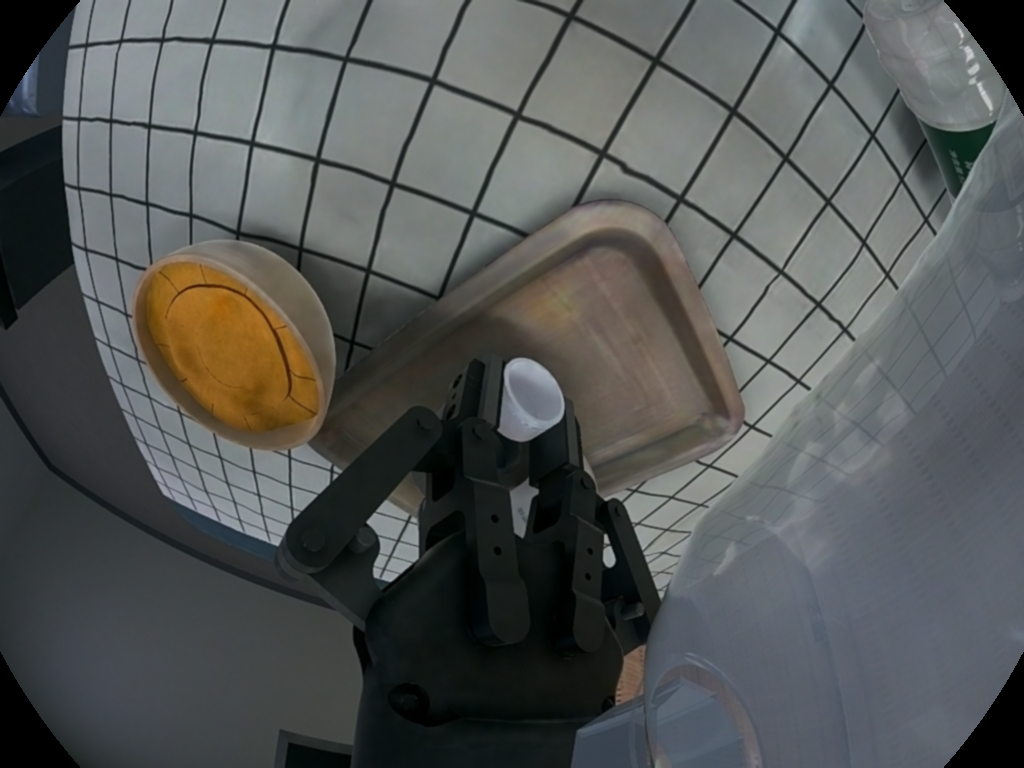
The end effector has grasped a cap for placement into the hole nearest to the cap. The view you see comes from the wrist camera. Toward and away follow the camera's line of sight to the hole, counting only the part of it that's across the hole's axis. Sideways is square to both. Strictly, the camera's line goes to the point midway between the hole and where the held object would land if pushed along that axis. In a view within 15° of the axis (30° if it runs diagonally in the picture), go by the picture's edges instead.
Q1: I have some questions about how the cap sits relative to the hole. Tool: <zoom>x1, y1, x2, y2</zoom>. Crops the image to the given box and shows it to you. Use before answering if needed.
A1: <zoom>430, 350, 560, 480</zoom>
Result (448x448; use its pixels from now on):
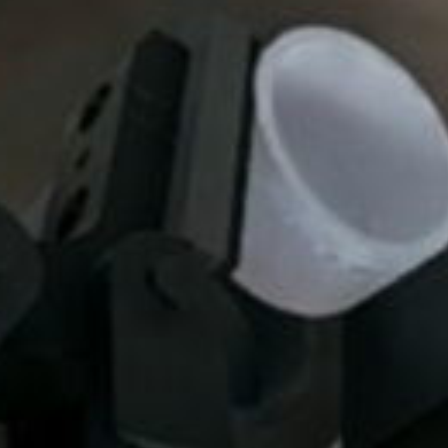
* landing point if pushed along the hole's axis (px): [202, 275]
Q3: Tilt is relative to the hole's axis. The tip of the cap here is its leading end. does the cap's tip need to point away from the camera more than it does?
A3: no
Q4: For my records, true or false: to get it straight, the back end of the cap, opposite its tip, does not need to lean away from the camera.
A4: False
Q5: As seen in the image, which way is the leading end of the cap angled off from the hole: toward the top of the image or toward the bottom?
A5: top
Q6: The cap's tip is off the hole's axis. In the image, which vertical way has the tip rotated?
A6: Up
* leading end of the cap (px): [279, 205]
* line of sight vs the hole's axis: 50 degrees
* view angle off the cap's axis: 48 degrees
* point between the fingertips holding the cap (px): [304, 170]
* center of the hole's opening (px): [209, 298]
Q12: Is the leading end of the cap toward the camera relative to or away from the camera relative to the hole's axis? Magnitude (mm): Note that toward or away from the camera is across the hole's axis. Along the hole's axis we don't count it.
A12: 2.1 mm away
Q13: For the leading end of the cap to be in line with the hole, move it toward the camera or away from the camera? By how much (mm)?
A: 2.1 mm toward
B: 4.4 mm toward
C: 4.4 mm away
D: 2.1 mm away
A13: A
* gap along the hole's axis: 16.5 mm
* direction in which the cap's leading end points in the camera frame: [-0.60, 0.49, 0.63]
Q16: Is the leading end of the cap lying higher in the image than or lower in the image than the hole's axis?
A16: higher
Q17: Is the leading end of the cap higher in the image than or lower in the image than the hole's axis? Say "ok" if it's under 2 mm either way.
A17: higher
